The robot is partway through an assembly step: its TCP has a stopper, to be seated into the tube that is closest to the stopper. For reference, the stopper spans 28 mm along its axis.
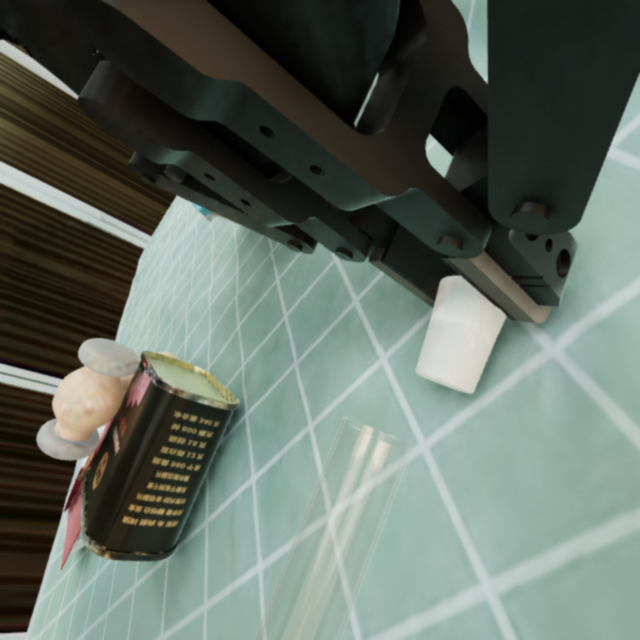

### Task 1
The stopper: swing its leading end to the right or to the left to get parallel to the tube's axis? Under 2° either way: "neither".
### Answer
neither
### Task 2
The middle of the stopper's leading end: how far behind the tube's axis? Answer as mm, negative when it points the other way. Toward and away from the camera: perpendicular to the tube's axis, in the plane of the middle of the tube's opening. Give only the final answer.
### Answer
4.0
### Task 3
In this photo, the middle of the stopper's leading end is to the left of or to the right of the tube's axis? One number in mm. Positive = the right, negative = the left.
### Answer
11.4
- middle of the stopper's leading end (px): (443, 383)
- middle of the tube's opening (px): (377, 431)
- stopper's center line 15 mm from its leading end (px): (461, 332)
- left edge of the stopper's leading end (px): (414, 372)
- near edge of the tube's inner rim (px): (373, 434)
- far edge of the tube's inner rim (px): (380, 429)
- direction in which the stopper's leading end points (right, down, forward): [-0.37, 0.92, -0.10]
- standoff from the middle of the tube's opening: 18.7 mm
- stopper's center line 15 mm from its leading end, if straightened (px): (462, 333)
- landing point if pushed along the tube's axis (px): (418, 448)
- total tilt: 1°
